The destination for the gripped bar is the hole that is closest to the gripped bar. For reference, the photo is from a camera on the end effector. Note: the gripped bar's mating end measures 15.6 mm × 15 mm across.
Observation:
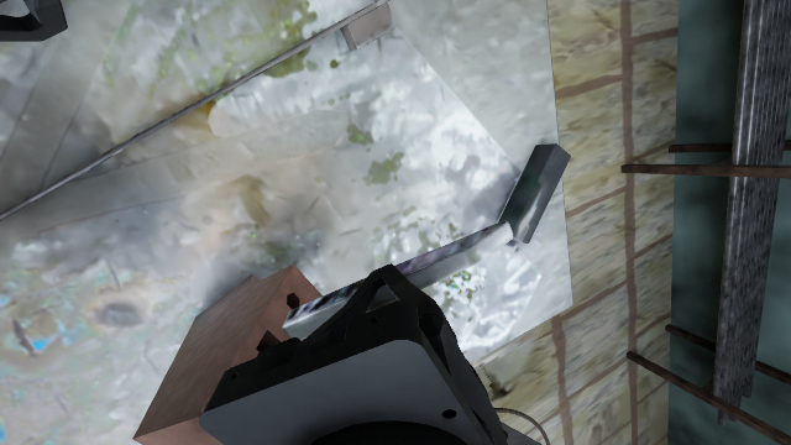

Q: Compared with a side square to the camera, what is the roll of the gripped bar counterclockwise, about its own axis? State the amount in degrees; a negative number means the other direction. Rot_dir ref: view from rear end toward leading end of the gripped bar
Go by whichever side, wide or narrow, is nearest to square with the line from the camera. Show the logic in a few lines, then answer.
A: Across its leading end, its midline runs from [284, 318] to [298, 334]
Square to the camera, that would run from [287, 315] to [295, 337]
So it's rolled about 34° counterclockwise
Answer: 34
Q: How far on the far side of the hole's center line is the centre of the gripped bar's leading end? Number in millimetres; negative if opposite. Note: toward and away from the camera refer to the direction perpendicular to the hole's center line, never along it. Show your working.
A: Leading end at [291, 326], hole at [269, 345]
Gap along the axis ≈ 32.2 mm
Pushed straight in, it lands at [256, 341]
Its miss has a component of 11.4 px closer to the camera
Scale that way ≈ 1.24 px/mm
Offset = 11.4 / 1.24 = 9.2 mm
Answer: -9.2
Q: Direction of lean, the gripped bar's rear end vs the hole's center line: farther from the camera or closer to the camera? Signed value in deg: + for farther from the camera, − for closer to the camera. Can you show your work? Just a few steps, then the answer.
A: If it were straight, the gripped bar would be seen about 47° from end-on
It's seen about 55° from end-on
Its rear end leans 55 - 47 = 8° farther from the camera, so its leading end points closer to the camera
Answer: 8
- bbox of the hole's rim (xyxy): [255, 329, 282, 363]
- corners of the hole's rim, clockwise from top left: [267, 329], [282, 343], [272, 363], [255, 349]
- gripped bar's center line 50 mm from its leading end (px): [359, 297]
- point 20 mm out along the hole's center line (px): [290, 337]
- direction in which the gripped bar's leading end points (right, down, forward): [-0.89, 0.42, 0.19]
